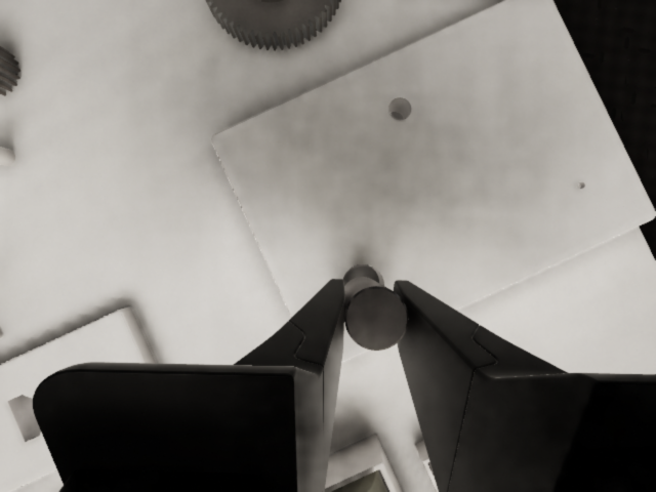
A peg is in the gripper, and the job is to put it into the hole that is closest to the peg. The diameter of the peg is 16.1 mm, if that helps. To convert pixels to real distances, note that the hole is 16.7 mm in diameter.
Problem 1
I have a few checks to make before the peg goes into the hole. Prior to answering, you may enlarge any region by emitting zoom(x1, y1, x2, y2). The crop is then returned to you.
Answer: zoom(290, 230, 420, 360)
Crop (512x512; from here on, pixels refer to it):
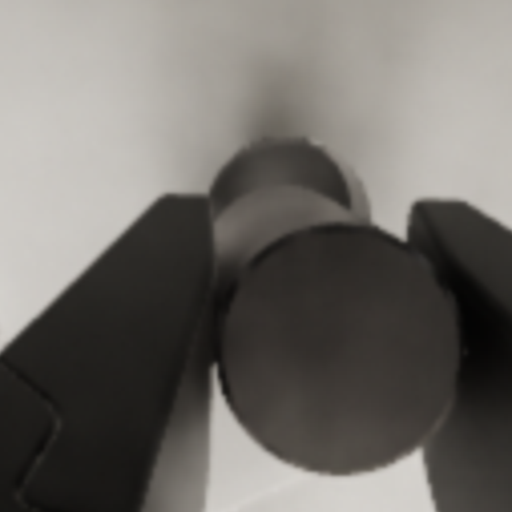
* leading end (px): (283, 265)
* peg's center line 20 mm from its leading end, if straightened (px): (304, 295)
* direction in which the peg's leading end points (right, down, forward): [0.02, 0.04, 1.00]

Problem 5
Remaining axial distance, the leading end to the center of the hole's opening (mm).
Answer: Unclear from nearly end-on: roughly 0 to 6 mm. A side view would help.
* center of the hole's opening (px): (287, 220)
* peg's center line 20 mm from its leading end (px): (300, 291)

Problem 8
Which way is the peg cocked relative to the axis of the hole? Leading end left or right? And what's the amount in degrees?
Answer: 1° right

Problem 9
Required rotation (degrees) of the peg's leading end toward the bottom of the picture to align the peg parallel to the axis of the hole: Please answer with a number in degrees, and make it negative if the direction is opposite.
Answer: -1

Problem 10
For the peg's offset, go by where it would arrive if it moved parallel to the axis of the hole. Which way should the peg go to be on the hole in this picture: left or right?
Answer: right

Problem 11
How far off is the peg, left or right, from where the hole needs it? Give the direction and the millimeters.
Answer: 0.6 mm left
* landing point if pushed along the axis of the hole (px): (281, 262)

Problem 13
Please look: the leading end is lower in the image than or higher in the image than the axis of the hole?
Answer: lower

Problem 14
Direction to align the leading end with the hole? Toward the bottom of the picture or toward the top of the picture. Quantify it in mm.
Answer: 4.3 mm up
